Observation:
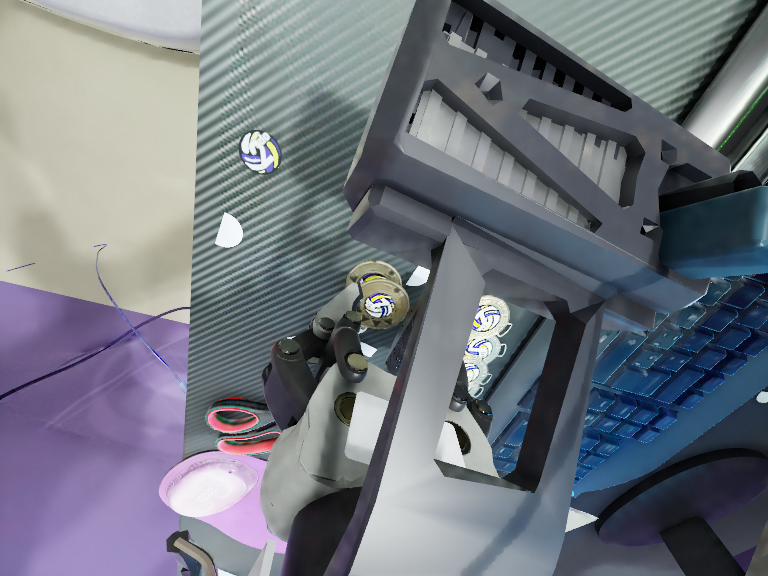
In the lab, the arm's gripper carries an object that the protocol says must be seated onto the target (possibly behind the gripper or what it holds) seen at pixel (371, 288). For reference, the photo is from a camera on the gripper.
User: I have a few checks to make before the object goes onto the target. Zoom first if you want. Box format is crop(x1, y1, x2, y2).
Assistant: crop(310, 230, 440, 360)
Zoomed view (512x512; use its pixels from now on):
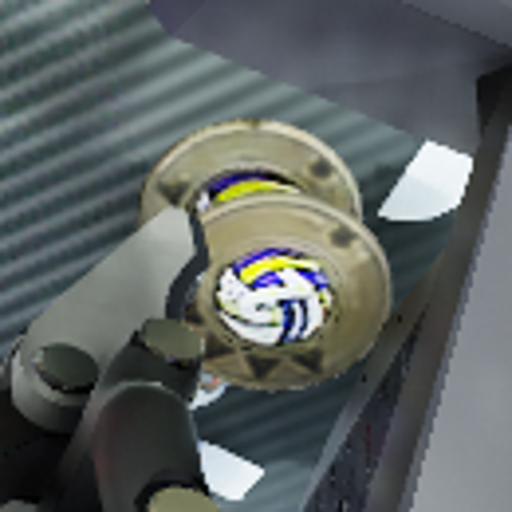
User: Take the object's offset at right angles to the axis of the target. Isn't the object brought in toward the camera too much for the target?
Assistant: No
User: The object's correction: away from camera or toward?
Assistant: Toward the camera.
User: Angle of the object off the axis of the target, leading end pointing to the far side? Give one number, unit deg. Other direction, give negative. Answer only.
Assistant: 0
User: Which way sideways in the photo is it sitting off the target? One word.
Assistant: right
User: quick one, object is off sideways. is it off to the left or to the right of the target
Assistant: to the right
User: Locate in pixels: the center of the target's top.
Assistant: (241, 231)
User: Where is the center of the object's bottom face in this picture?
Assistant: (266, 298)
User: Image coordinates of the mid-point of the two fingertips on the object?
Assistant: (281, 275)
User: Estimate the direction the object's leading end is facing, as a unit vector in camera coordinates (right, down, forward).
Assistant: [-0.02, -0.53, 0.85]
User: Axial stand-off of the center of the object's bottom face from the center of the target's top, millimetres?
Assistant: 12 mm
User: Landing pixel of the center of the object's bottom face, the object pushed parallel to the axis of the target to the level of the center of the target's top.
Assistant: (266, 257)
